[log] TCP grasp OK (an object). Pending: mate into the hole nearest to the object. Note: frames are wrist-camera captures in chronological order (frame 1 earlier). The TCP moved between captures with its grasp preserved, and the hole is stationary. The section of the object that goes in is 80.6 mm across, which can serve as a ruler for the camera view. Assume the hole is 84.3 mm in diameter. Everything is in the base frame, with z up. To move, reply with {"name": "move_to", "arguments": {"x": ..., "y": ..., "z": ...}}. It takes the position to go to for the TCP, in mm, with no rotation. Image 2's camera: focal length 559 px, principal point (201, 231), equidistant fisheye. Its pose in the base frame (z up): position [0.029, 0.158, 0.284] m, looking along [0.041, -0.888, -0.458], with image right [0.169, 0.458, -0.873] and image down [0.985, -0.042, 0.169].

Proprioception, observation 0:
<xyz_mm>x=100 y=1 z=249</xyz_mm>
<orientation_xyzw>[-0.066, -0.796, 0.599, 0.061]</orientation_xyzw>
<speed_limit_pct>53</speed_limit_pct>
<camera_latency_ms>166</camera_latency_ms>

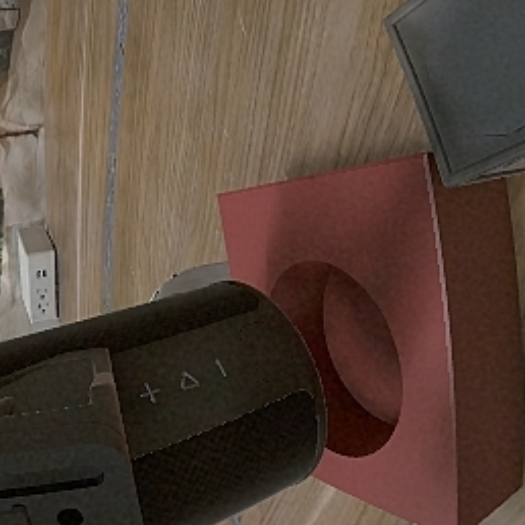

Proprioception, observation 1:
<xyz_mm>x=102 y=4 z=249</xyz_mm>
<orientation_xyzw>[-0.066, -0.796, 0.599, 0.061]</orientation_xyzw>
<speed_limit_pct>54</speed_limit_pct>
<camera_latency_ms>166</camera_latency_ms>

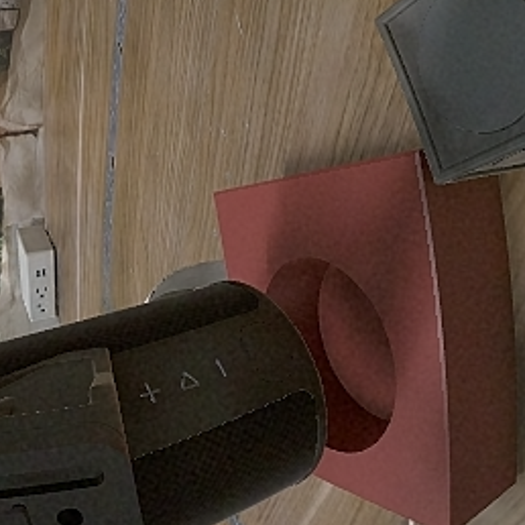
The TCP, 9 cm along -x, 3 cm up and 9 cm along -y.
{"name": "move_to", "arguments": {"x": 12, "y": -86, "z": 279}}
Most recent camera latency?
166 ms
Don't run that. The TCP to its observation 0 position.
{"name": "move_to", "arguments": {"x": 100, "y": 1, "z": 249}}
